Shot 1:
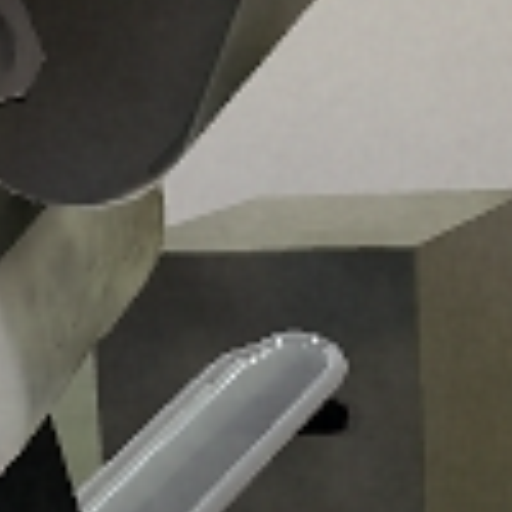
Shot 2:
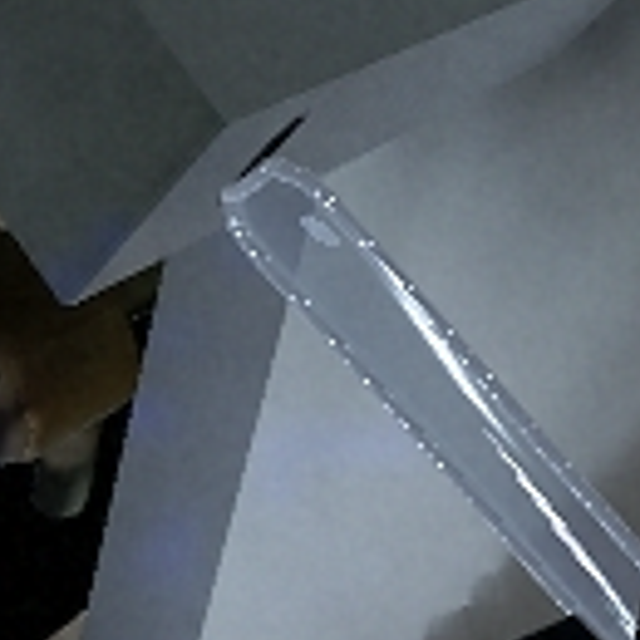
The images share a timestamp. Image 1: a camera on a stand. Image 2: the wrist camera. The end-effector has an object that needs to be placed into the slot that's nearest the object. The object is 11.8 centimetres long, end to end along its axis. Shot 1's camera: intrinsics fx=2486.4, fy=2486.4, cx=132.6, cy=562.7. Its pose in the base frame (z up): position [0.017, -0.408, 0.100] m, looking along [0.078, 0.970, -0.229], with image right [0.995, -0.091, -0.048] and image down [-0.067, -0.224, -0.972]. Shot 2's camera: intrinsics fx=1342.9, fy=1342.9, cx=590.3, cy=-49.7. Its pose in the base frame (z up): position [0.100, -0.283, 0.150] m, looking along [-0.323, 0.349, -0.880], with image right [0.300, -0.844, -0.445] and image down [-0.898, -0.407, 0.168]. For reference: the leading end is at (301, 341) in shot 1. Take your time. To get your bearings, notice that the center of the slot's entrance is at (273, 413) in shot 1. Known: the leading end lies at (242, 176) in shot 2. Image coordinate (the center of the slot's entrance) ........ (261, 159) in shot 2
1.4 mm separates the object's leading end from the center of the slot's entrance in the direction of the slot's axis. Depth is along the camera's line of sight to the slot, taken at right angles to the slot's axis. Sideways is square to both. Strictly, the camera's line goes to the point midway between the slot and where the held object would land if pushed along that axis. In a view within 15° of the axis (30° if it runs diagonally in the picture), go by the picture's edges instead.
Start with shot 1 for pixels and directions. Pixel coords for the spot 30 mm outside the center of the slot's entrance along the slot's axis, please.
(134, 498)
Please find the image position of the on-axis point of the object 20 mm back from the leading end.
(175, 471)
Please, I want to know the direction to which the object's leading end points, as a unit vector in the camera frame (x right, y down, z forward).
[0.47, -0.49, 0.73]
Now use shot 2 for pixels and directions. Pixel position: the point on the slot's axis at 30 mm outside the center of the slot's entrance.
(491, 461)
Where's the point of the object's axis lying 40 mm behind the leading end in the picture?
(569, 539)
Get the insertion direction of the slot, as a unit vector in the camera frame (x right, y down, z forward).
[-0.64, -0.75, 0.18]
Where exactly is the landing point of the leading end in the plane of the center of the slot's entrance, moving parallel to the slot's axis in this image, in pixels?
(231, 161)
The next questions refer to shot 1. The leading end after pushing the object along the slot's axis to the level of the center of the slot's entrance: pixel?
(306, 338)
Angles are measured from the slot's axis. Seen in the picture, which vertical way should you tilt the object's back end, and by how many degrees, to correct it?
Up, 10°
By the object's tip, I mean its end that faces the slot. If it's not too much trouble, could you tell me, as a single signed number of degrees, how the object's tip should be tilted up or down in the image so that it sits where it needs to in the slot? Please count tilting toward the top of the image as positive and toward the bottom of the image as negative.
-10°
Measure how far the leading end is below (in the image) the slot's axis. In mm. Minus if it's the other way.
-3.6
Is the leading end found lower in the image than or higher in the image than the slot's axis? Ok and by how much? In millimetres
Higher, 3.6 mm
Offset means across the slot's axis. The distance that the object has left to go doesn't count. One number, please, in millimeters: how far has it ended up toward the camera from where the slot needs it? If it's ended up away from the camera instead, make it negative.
+5.0 mm
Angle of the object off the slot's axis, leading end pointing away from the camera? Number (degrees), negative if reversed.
-17
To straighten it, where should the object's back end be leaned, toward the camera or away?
It should be leaned toward the camera.
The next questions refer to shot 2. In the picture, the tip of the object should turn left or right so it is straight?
right
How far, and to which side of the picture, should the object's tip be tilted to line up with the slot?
4° to the right
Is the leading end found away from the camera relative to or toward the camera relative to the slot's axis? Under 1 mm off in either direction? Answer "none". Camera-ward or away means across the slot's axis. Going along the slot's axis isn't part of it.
Toward
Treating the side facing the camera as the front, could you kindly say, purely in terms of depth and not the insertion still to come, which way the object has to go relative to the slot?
Toward the back
